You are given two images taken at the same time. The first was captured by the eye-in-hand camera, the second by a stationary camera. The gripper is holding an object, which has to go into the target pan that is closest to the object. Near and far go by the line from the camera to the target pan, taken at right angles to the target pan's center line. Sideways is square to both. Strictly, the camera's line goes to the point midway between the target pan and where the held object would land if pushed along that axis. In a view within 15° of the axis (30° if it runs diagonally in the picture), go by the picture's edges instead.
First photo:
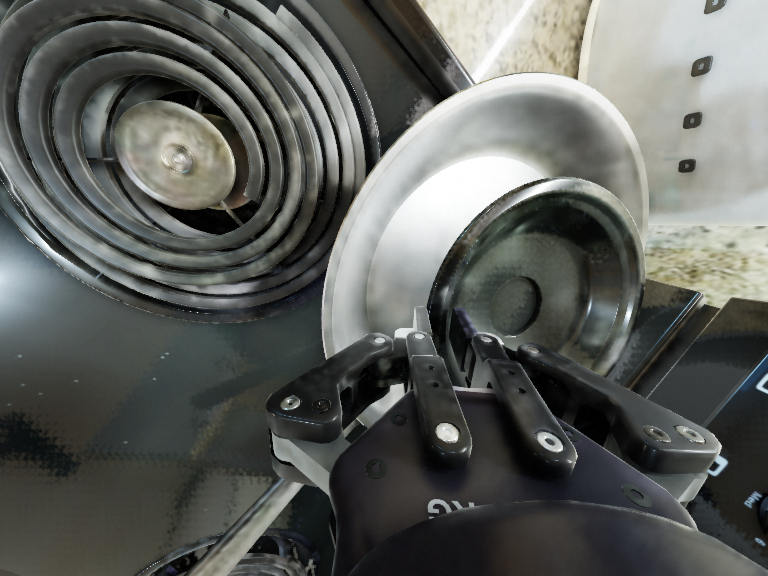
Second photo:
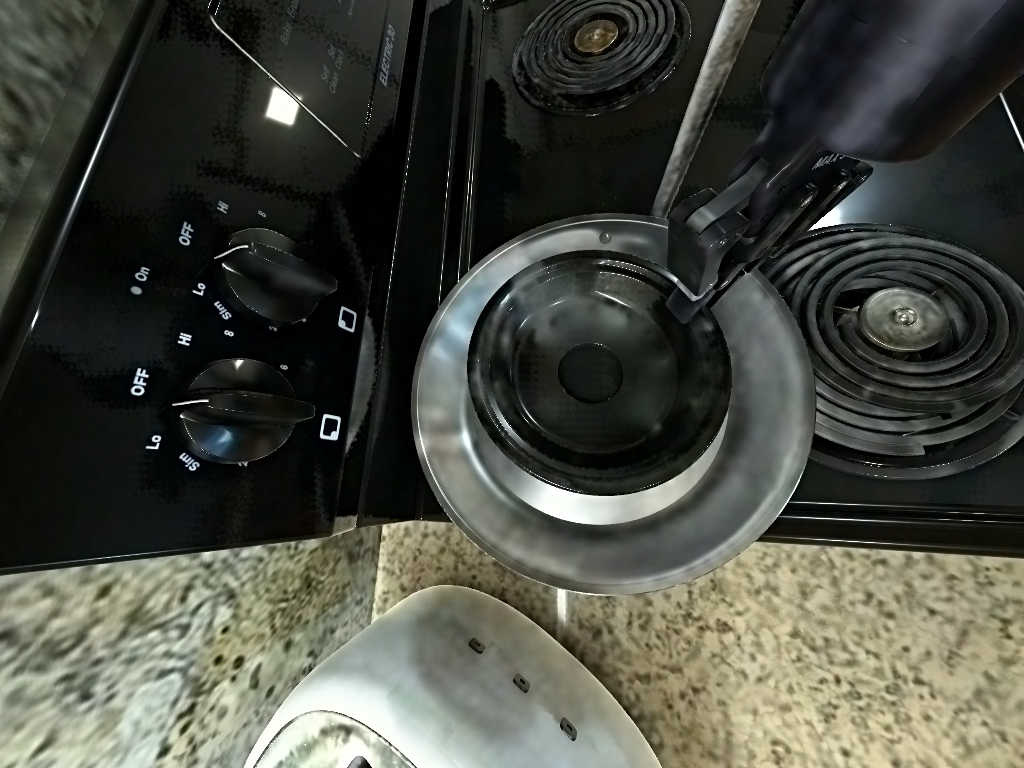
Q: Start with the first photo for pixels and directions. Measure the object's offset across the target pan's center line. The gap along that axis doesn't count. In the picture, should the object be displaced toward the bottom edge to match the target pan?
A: No

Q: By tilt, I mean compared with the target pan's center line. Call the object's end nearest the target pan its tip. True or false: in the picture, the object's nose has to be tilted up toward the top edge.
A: True

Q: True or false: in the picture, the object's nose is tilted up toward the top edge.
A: False

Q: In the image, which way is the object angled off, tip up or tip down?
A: Tip down

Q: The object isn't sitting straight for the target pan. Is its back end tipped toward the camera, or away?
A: Toward

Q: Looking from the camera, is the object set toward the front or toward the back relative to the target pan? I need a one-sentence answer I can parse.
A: It is set toward the front.
